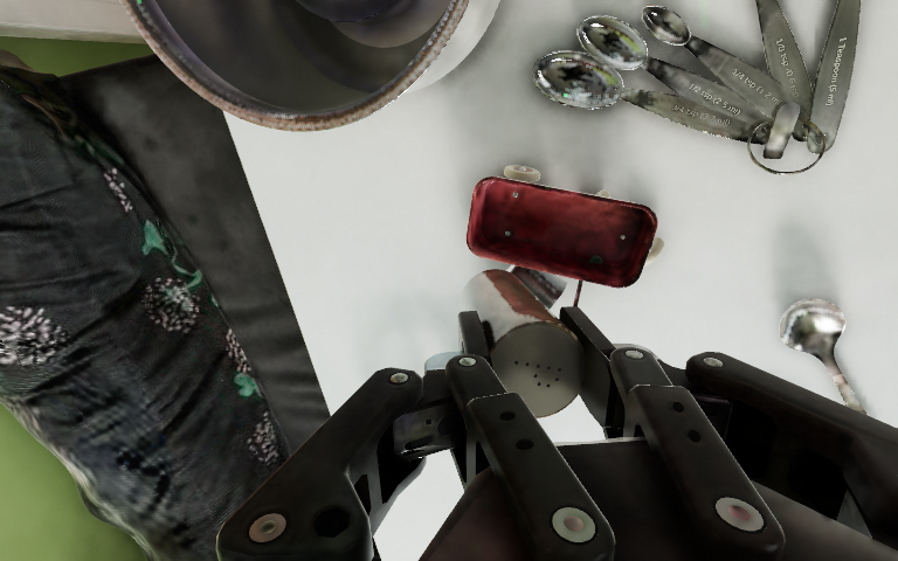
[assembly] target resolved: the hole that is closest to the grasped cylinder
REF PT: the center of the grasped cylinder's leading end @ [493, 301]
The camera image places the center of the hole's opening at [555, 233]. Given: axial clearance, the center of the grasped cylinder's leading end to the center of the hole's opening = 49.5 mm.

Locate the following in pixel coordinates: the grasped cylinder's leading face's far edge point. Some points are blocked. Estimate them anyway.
[487, 333]
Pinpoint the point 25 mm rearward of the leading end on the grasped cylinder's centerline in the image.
[503, 317]
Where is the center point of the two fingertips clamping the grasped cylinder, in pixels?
[517, 331]
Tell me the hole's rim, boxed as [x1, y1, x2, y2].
[466, 177, 658, 289]
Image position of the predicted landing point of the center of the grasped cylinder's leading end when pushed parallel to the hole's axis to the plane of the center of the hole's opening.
[509, 263]
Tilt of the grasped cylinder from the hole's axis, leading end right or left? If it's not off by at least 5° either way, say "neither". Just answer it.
left
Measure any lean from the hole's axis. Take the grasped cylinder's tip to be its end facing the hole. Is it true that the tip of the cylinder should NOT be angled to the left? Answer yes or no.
yes
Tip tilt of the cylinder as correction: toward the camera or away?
As correction, the tip should be tilted 16.4° toward the camera.
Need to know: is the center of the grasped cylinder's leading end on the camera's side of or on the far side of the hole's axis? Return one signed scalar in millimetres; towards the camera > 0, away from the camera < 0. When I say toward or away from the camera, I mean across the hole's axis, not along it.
-25
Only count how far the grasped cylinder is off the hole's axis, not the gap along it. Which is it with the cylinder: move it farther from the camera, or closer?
Move it closer to the camera, 25 mm.
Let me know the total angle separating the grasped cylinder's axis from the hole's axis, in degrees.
22.9
